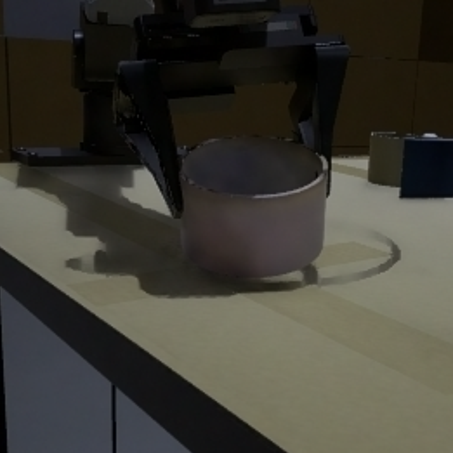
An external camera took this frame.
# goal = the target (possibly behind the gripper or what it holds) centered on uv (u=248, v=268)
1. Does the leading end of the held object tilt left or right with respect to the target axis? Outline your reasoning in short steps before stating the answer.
Leading end at (252, 240)
30 mm back along its center line: (252, 193)
If it were straight, that would be at (254, 188)
The difference has a component of 1.7 px left
At about 1.78 px/mm, that's 1.7 / 1.78 = 1.0 mm
Its rear end leans asin(1.0 / 30) = 2° that way, so its leading end points right
Answer: right

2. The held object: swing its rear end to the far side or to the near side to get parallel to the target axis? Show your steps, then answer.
If it were straight, the held object would be seen about 78° from end-on
It's seen about 61° from end-on
Its rear end leans 78 - 61 = 17° to the near side, so its leading end points to the far side
Answer: far side

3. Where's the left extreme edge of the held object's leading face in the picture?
(181, 239)

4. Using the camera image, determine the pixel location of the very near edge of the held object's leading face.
(252, 278)

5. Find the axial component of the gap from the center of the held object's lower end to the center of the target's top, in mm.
16.2

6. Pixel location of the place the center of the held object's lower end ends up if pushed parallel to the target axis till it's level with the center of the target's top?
(251, 267)
